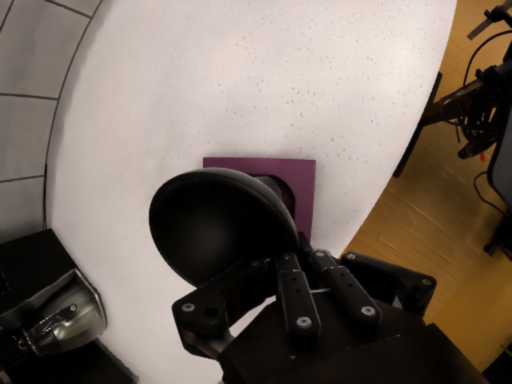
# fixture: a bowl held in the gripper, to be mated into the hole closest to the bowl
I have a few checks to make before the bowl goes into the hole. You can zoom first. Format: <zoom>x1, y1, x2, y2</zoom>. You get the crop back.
<zoom>170, 100, 380, 310</zoom>
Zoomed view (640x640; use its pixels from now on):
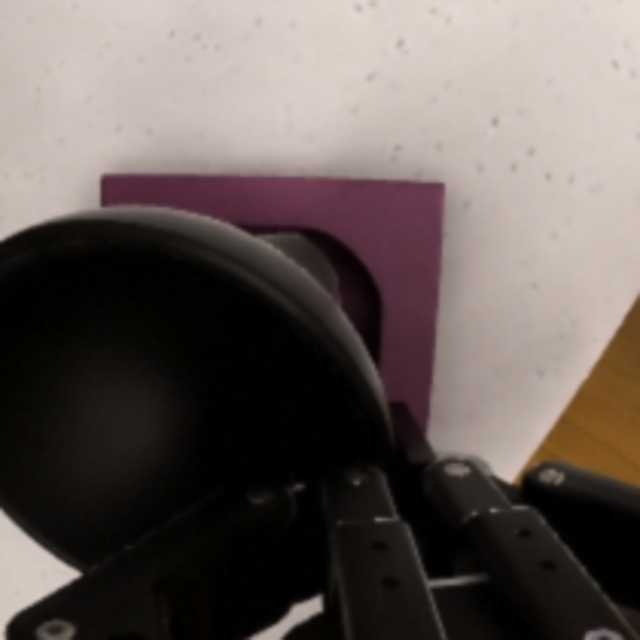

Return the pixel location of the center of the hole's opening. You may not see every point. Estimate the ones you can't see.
(252, 352)

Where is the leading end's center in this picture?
(216, 331)

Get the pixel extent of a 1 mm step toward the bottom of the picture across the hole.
2.9

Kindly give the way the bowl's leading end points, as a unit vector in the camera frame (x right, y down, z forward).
[0.25, -0.43, 0.87]

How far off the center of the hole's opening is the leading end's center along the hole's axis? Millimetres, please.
Unclear at this size: roughly 0 to 24 mm. A closer look would help.

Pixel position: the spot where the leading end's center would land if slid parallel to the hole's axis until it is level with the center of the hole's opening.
(228, 324)

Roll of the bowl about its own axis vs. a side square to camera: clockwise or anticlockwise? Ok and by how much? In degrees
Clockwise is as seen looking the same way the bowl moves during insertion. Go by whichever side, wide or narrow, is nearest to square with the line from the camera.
anticlockwise, 27°

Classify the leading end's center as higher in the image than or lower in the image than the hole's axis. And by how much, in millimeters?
higher, 8.9 mm

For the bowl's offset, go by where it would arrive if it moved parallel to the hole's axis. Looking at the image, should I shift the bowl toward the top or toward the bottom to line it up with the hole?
Shift it toward the bottom of the image.

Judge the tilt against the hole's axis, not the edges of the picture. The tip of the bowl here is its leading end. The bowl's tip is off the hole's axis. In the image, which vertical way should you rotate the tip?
Down

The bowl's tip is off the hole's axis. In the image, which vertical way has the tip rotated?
Up

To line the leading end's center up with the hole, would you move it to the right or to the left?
right

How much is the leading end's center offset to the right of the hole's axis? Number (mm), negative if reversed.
-8.3

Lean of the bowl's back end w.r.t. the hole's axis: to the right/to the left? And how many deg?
right, 1°
